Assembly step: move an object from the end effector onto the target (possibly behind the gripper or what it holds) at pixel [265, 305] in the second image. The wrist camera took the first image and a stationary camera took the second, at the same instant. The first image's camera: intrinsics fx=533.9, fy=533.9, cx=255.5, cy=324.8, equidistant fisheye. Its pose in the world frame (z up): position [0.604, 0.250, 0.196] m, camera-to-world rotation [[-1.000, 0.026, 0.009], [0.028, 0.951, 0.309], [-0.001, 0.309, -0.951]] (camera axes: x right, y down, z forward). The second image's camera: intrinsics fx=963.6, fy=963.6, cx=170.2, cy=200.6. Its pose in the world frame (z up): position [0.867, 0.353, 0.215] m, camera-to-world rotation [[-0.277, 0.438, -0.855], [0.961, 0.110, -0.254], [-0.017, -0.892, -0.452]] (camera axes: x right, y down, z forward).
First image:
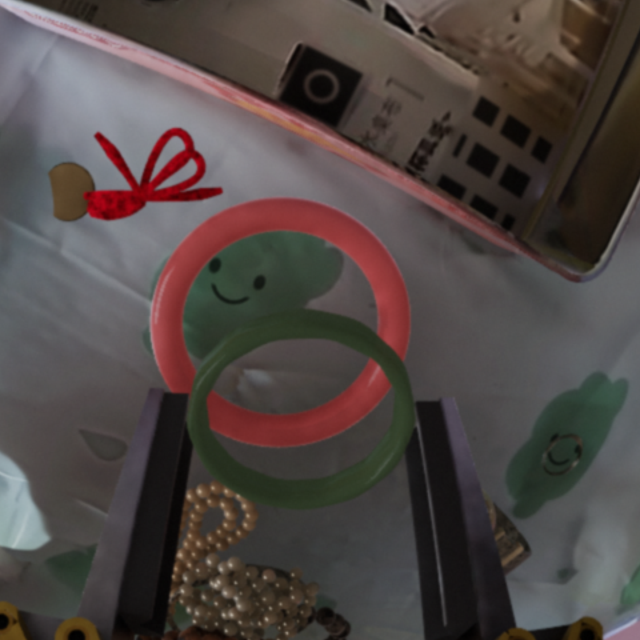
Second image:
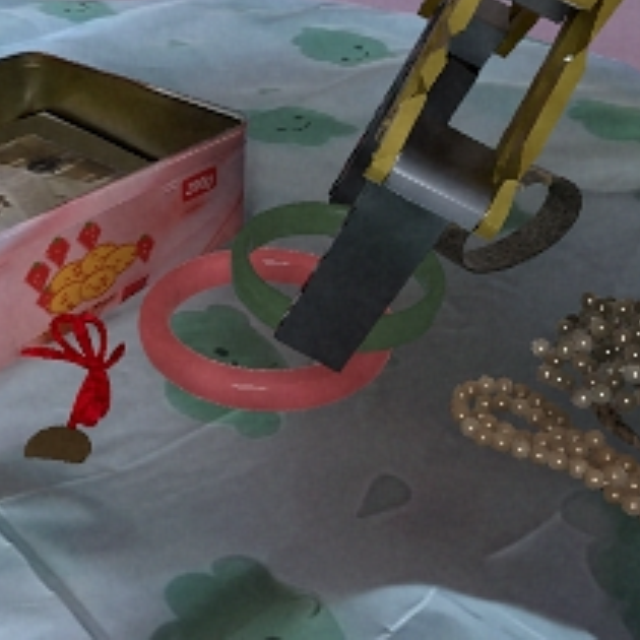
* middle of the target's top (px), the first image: [282, 335]
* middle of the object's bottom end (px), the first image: [300, 406]
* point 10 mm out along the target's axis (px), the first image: [283, 346]
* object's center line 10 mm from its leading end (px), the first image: [301, 425]
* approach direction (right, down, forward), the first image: [0.00, -0.31, 0.95]
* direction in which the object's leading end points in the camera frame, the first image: [0.04, -0.42, 0.91]
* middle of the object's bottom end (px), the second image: [332, 287]
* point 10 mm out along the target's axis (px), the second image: [265, 280]
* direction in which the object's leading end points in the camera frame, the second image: [-0.09, 0.85, 0.52]
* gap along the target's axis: 7.4 mm
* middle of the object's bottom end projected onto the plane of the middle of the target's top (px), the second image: [331, 306]
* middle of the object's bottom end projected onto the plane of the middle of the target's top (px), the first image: [299, 396]
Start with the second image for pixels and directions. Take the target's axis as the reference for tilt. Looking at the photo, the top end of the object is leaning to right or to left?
right
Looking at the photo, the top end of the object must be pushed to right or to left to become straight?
left
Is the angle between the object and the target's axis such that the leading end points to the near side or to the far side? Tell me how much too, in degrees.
far side, 3°
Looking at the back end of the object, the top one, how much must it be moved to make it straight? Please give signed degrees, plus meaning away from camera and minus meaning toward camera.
+3°
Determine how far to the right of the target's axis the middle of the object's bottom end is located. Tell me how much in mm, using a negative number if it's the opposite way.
21.9
